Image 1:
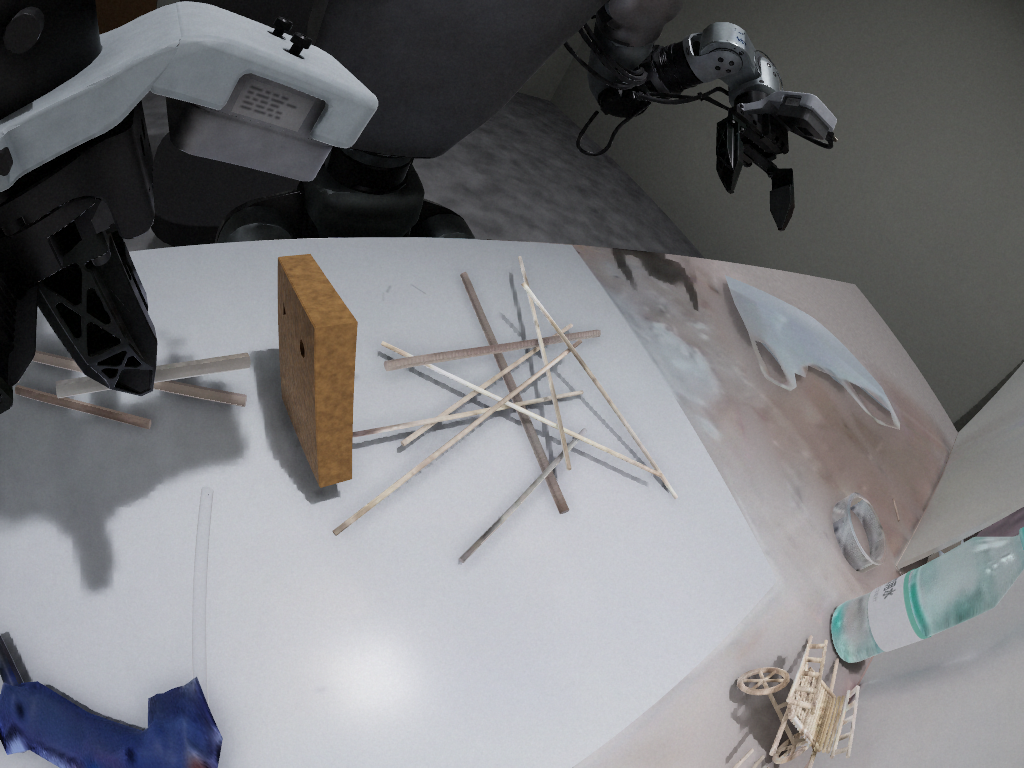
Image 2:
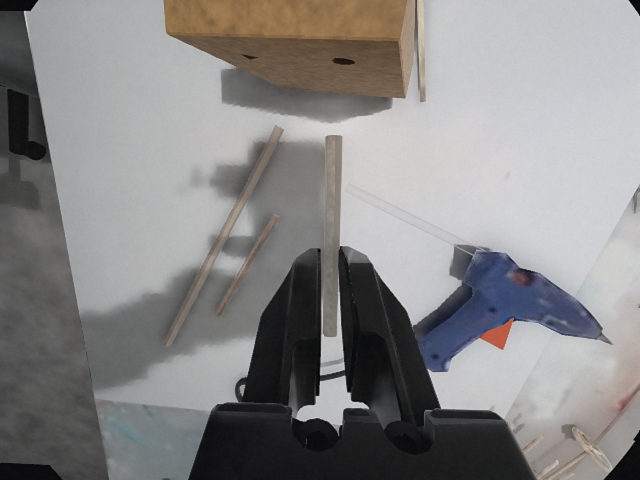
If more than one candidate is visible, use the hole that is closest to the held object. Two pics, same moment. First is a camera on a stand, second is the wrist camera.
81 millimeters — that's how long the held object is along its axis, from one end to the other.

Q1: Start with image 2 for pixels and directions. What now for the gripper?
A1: Tilt the held object's tail end 6° to the left and 11° away from the viewer, pivoting on its leading end. Shift the held object 2 mm toward the viewer. Then push it straight in.
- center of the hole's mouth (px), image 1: [302, 349]
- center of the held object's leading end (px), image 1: [248, 361]
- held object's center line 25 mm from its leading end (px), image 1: [191, 368]
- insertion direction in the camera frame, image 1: [0.79, -0.18, 0.59]
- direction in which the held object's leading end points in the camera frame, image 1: [0.65, -0.14, 0.75]
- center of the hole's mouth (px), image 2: [343, 61]
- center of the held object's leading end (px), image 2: [334, 136]
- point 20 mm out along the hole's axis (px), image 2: [335, 125]
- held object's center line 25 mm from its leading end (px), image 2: [332, 203]
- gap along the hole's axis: 24 mm
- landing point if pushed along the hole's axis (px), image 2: [343, 62]
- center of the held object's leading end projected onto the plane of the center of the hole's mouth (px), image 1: [302, 351]
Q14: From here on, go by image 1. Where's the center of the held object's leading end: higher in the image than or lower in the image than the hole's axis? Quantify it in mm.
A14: 1 mm lower
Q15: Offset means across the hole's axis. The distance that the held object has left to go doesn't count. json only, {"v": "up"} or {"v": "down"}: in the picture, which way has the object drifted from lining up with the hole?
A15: {"v": "down"}
